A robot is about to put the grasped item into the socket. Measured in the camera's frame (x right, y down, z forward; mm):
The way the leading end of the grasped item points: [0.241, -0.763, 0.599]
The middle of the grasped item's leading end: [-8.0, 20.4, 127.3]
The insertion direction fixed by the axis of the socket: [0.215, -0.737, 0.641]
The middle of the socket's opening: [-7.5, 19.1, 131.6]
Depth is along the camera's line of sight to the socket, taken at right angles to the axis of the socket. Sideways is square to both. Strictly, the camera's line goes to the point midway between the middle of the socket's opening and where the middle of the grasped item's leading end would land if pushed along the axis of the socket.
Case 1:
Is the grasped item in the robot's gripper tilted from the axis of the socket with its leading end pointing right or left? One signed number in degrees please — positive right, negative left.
0.9
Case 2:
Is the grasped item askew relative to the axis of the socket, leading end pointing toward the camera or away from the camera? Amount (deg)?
Toward, 3.1°
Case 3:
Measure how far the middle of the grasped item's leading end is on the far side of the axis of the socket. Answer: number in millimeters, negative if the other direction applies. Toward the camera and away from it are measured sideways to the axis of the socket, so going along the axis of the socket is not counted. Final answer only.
-2
